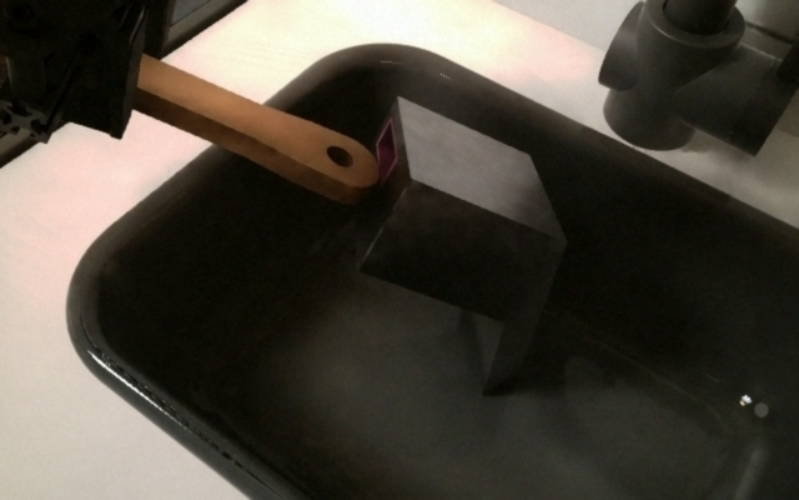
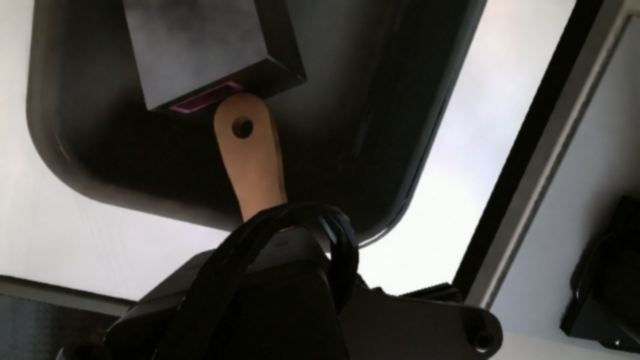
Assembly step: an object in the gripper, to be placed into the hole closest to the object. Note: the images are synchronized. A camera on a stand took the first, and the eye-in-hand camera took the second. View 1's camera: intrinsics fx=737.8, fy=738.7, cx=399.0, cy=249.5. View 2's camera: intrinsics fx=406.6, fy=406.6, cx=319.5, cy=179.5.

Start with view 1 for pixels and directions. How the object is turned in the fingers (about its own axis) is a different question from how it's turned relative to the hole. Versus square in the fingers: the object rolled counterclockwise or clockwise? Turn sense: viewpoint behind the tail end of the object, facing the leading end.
counterclockwise
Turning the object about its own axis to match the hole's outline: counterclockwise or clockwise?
counterclockwise
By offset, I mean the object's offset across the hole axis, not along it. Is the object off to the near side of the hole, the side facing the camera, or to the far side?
near
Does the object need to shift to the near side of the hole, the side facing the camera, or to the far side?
far
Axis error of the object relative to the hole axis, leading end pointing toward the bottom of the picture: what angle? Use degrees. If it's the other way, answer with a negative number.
+1
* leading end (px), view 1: (374, 182)
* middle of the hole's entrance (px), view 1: (386, 151)
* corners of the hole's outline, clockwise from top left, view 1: (390, 121), (395, 158), (381, 182), (377, 144)
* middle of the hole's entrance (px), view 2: (207, 98)
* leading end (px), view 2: (238, 96)
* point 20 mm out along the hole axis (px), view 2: (219, 148)
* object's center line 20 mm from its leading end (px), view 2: (250, 145)
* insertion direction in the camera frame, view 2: [-0.26, -0.96, 0.11]
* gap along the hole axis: 1.2 mm
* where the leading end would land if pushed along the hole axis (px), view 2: (237, 93)
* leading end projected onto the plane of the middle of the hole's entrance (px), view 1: (378, 183)
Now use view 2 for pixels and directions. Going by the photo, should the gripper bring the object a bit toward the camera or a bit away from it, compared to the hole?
A bit toward the camera, 1.5 mm.
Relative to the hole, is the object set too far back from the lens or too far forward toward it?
Too far back from the lens, 1.5 mm.
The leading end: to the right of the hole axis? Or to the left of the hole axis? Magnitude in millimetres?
right, 11.4 mm
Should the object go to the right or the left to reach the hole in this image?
The left
